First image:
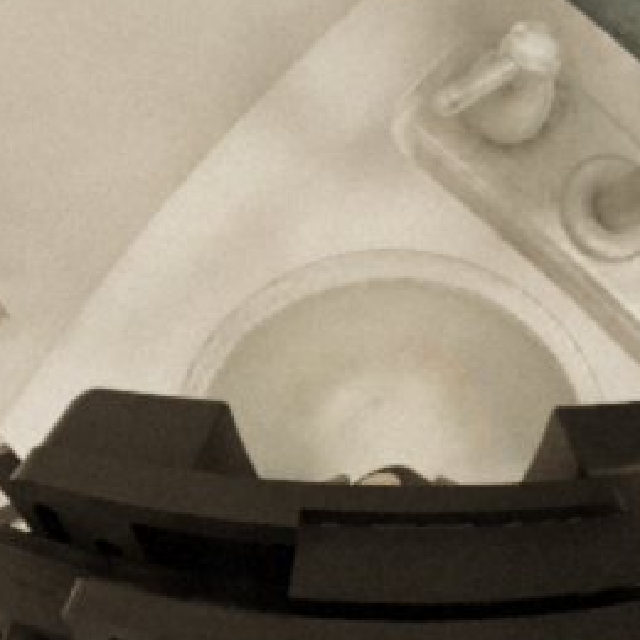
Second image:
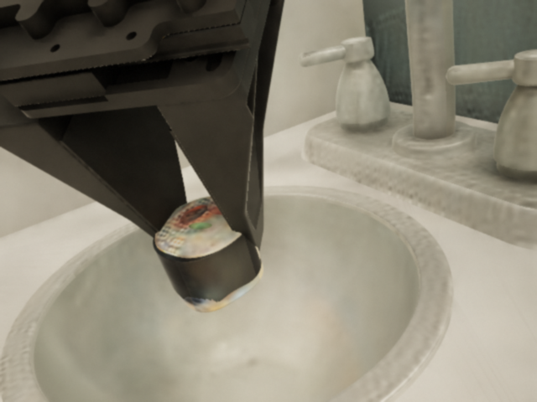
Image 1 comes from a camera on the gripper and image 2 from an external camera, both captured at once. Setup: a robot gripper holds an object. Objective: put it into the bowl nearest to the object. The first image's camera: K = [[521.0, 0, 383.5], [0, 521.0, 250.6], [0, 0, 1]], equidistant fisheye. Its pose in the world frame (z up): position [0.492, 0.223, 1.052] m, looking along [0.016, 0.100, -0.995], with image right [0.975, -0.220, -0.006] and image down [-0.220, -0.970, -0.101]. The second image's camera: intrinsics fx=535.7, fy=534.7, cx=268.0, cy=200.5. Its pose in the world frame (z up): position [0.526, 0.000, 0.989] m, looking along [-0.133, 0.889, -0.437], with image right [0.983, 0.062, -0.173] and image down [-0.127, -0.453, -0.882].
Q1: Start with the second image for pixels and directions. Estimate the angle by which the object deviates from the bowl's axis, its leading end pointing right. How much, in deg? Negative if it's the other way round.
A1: 4.3
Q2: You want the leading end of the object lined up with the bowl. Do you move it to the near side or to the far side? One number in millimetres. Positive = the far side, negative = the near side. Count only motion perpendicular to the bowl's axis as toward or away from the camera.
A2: 6.8
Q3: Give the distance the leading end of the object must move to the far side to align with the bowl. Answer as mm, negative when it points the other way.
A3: 6.8
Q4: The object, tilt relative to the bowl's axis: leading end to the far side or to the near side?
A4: Far side
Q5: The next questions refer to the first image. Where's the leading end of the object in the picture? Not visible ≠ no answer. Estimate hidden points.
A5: (395, 505)
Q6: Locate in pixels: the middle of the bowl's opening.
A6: (390, 482)
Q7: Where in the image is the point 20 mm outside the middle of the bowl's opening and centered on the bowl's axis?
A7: (390, 504)
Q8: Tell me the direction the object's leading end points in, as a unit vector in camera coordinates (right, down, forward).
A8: [0.02, -0.03, 1.00]
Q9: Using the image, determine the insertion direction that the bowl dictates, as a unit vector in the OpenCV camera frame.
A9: [0.01, 0.10, 0.99]
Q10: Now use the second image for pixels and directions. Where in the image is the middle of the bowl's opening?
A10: (224, 279)
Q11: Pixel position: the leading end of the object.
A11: (219, 279)
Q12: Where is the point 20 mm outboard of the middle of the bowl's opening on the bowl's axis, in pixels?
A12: (212, 233)
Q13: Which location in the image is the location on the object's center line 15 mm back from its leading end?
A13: (207, 247)
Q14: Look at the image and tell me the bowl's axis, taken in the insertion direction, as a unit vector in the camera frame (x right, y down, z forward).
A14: [0.17, 0.88, 0.44]
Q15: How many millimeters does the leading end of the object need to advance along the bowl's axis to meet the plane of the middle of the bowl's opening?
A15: 4.8 mm
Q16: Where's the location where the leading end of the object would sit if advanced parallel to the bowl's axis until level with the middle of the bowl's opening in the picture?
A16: (222, 290)
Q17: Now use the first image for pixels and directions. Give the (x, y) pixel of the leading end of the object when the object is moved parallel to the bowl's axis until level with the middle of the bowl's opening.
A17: (395, 500)
